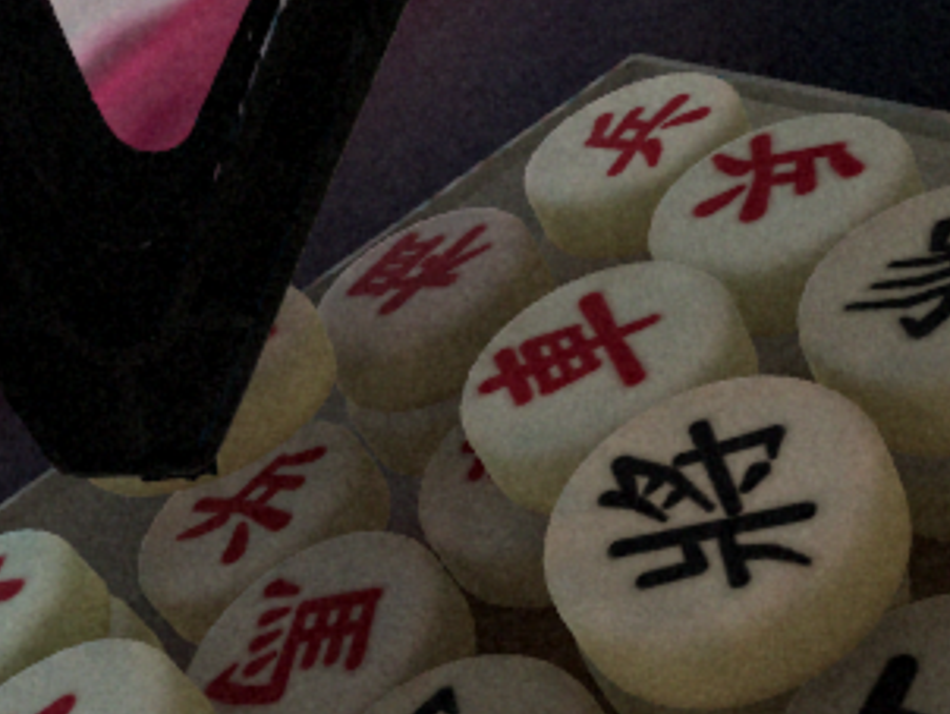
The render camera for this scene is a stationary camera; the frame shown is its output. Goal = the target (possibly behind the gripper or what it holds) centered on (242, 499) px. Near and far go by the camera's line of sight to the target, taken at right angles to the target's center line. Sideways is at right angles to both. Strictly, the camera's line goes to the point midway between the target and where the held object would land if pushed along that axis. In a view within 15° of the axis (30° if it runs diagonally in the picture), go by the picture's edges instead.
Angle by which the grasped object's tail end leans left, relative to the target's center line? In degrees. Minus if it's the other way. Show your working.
Lower end at (217, 419)
10 mm back along its center line: (173, 336)
If it were straight, that would be at (159, 344)
The difference has a component of 16.5 px right
At about 10.78 px/mm, that's 16.5 / 10.78 = 1.5 mm
Its tail end leans asin(1.5 / 10) = 9° that way, so its lower end points left
So: -9

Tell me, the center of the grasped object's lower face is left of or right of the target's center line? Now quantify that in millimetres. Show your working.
Lower end at (217, 419), target at (242, 499)
Gap along the axis ≈ 9.8 mm
Pushed straight on, it lands at (269, 486)
Its miss has a component of 30.4 px right
Scale that way ≈ 9.96 px/mm
Offset = 30.4 / 9.96 = 3.1 mm
So: Right, 3.1 mm
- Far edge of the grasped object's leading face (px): (182, 376)
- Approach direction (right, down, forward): [0.39, 0.75, 0.54]
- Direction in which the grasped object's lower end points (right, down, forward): [0.26, 0.83, 0.50]
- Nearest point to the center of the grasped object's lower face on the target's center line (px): (188, 433)
